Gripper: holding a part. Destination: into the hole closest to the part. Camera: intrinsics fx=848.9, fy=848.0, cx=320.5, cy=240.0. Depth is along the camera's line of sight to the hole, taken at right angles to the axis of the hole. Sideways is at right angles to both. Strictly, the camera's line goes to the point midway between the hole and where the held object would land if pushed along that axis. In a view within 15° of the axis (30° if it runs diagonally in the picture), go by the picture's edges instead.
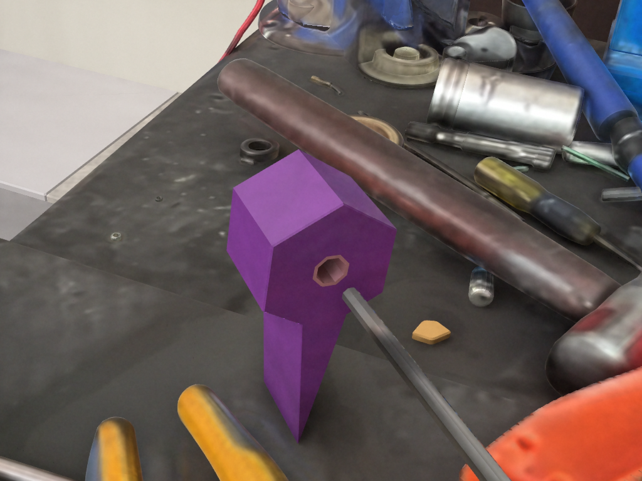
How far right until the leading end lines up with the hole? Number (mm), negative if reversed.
-0.4
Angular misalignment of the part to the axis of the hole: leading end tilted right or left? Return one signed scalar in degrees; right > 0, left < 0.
-2
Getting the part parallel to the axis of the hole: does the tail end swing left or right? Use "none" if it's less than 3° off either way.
none
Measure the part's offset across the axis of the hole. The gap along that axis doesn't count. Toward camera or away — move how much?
2.2 mm toward the camera.
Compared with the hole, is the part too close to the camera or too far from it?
Too far
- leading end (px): (349, 293)
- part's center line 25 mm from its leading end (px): (391, 347)
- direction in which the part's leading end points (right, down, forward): [-0.43, -0.53, 0.73]
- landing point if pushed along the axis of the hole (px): (335, 274)
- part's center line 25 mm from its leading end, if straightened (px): (389, 349)
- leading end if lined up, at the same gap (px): (345, 290)
